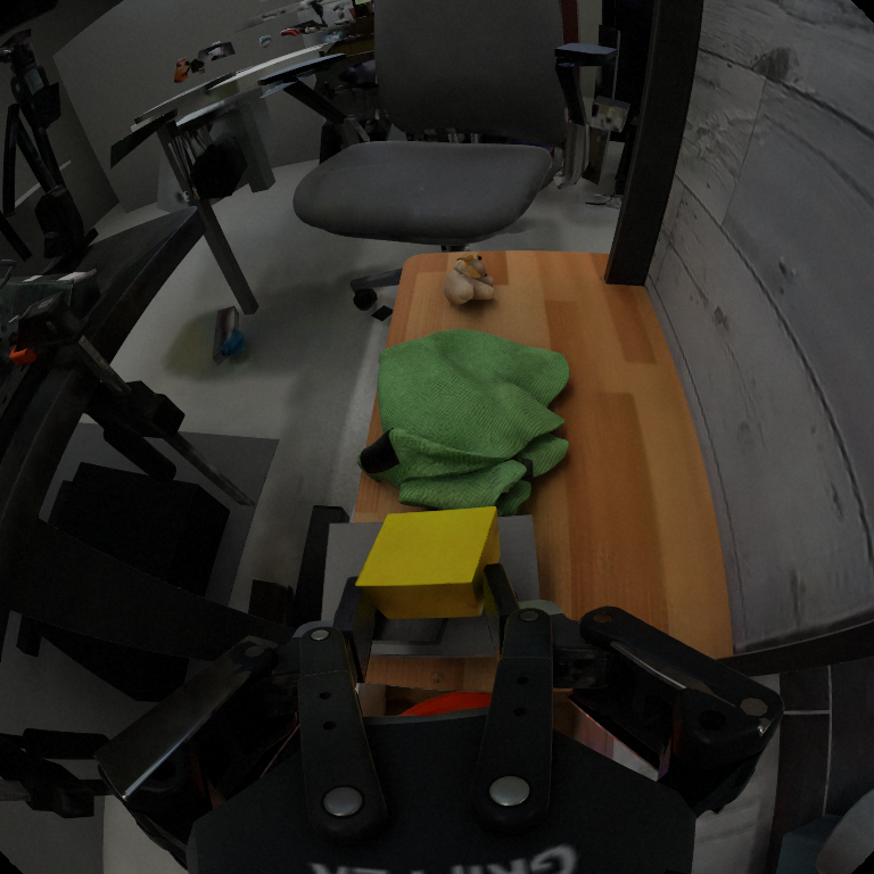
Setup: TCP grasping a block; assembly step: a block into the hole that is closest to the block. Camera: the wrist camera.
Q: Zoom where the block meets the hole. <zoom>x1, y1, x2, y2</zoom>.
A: <zoom>300, 440, 590, 730</zoom>
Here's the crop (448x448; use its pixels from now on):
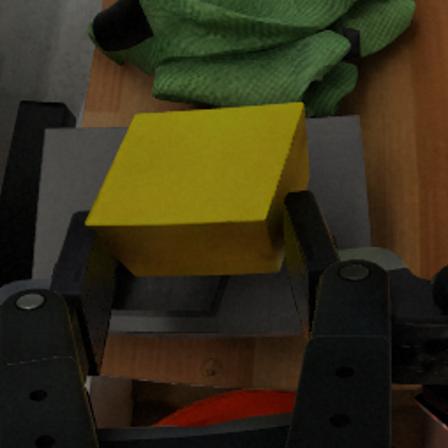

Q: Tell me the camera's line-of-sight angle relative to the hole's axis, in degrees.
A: 14°

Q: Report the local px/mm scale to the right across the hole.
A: 3.3

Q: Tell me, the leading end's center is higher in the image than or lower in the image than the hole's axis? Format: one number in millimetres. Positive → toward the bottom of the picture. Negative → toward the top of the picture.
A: -6.9

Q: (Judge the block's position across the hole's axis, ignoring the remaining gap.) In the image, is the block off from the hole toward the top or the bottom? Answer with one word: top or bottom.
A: top

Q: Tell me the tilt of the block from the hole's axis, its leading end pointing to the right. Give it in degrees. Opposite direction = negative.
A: 3

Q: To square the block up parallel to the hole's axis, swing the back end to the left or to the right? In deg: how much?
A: right, 3°

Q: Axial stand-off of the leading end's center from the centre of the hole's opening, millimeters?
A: Can't tell exactly from nearly end-on: about 10 to 31 mm. A side view would help.

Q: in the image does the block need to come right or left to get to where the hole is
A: left

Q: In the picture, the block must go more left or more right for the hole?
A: More left

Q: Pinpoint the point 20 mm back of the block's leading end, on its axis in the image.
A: (210, 200)

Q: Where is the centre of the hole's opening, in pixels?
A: (158, 263)

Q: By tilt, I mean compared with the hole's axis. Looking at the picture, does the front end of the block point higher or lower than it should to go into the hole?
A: lower

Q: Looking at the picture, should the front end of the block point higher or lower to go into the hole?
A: higher

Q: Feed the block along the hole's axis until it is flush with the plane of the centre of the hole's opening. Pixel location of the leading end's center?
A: (230, 240)

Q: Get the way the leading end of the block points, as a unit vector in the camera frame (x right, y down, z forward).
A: [0.17, 0.63, 0.75]
